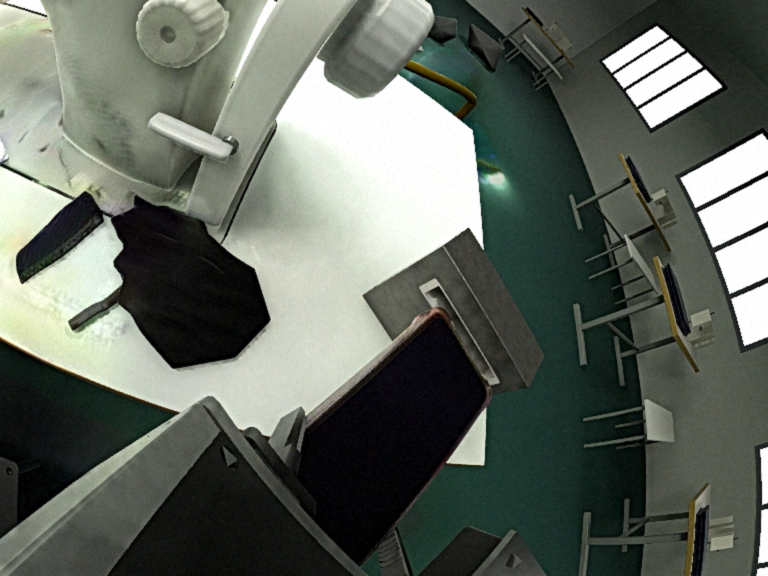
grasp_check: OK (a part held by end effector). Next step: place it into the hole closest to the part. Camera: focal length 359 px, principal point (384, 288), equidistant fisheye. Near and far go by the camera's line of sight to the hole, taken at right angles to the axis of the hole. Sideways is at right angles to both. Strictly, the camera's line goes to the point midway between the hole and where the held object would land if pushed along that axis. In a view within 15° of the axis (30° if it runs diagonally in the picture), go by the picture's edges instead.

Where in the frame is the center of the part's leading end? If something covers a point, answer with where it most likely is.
(462, 351)
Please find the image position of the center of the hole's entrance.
(460, 335)
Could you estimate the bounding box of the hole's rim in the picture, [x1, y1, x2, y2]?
[424, 285, 495, 381]
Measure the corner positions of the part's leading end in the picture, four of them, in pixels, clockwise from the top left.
(430, 313), (445, 307), (493, 388), (478, 391)
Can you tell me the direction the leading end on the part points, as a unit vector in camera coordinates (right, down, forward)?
[0.60, -0.42, 0.67]
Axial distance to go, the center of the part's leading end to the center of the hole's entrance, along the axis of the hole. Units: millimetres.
13.8 mm
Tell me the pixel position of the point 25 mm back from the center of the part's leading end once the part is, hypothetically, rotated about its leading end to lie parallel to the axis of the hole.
(446, 371)
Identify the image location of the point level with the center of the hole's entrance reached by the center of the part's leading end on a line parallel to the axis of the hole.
(471, 341)
